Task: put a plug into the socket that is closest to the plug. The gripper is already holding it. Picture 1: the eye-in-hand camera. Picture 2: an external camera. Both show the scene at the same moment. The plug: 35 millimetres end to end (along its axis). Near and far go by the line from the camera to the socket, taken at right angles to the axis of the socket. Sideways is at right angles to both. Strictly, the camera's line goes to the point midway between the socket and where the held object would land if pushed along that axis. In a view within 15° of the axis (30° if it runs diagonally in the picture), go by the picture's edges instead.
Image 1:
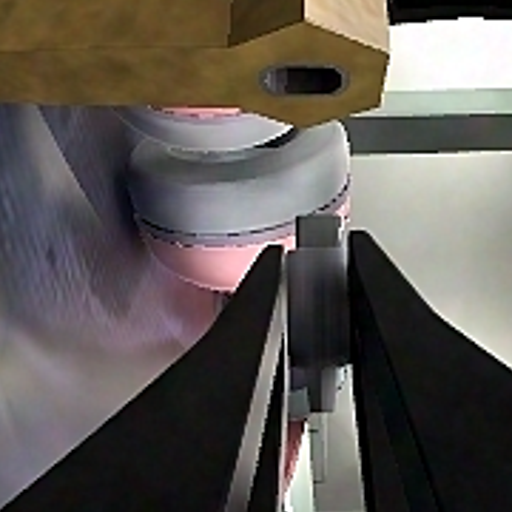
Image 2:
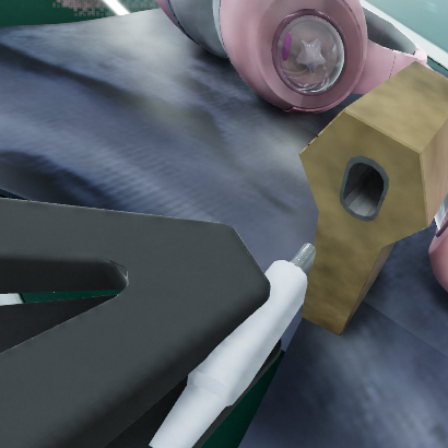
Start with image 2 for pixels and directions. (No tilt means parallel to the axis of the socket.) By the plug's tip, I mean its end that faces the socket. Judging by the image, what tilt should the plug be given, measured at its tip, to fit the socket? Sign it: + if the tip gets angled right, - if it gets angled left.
4°

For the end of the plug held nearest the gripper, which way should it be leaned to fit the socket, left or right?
left

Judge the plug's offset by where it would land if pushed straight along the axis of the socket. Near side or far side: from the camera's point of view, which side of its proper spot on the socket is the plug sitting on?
Near side

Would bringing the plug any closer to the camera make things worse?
Yes
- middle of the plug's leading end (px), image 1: (318, 216)
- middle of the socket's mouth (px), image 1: (304, 81)
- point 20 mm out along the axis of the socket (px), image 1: (303, 171)
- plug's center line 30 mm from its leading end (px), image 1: (321, 386)
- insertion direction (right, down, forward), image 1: [0.02, -0.82, 0.57]
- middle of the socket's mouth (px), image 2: (362, 191)
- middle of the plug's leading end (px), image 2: (307, 258)
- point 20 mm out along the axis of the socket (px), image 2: (320, 237)
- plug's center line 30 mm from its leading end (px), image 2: (193, 414)
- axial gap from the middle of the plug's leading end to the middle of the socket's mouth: 28 mm
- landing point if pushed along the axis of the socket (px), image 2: (371, 186)
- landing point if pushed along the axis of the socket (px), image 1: (317, 86)

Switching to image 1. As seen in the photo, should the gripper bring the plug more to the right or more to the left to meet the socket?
It should bring it more to the left.
